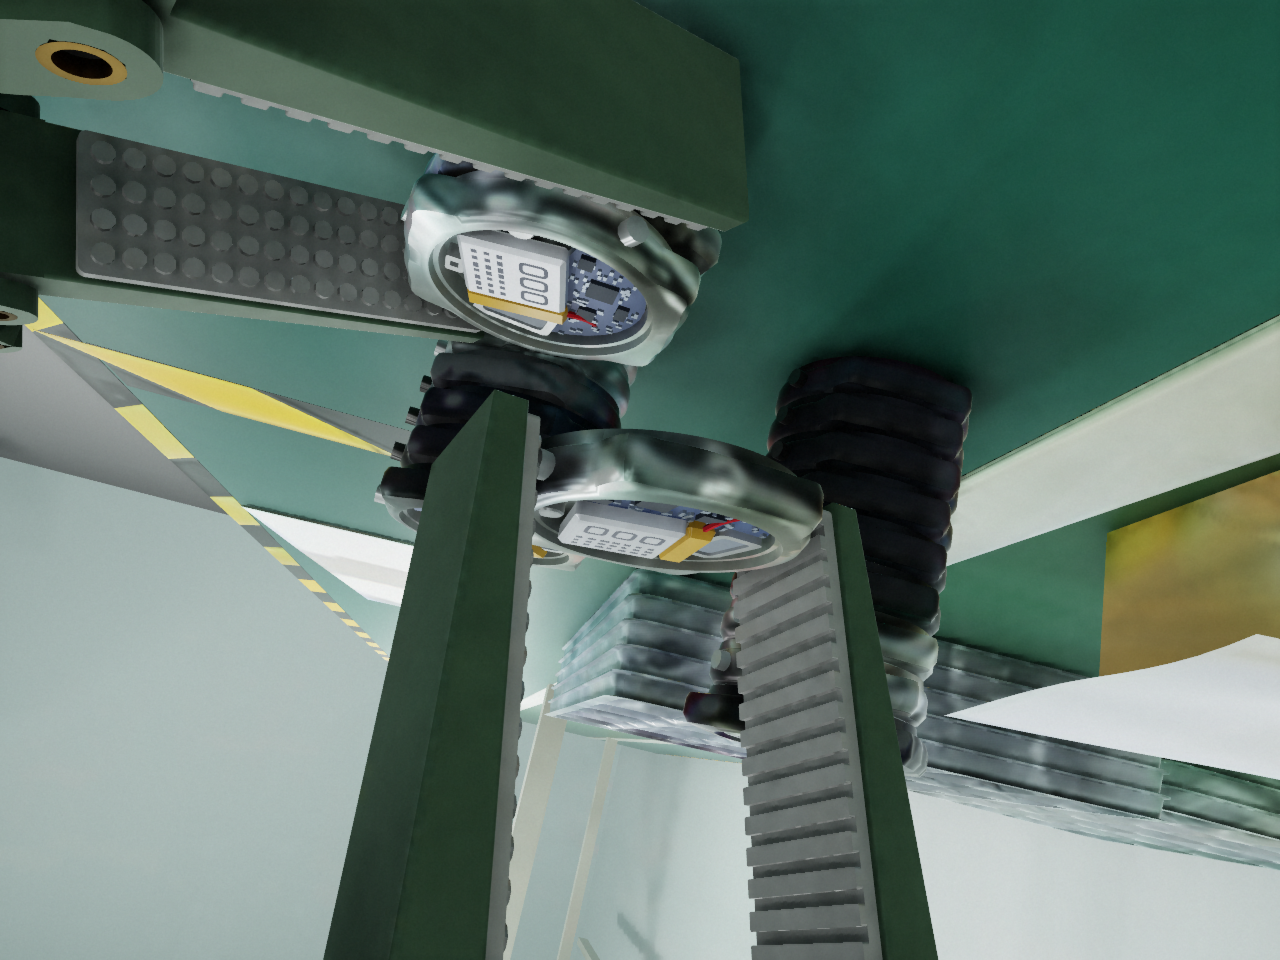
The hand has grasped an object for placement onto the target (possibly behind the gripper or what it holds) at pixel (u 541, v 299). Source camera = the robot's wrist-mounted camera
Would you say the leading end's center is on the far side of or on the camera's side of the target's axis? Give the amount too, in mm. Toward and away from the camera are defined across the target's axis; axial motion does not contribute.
Camera's side, 5.2 mm
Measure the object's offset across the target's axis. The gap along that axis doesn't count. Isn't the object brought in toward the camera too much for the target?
Yes
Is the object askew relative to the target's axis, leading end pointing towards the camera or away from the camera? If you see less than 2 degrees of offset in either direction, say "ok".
ok
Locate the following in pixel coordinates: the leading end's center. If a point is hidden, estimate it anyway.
[661, 479]
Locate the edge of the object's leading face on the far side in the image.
[641, 515]
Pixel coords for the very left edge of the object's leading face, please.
[521, 456]
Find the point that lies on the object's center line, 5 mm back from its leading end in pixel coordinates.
[658, 510]
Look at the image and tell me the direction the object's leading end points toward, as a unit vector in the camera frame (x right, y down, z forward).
[0.12, -0.94, 0.31]
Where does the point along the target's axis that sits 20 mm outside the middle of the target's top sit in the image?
[510, 409]
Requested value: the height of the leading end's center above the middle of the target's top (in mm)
26.6 mm
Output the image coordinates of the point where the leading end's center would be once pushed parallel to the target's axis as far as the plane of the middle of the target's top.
[696, 326]
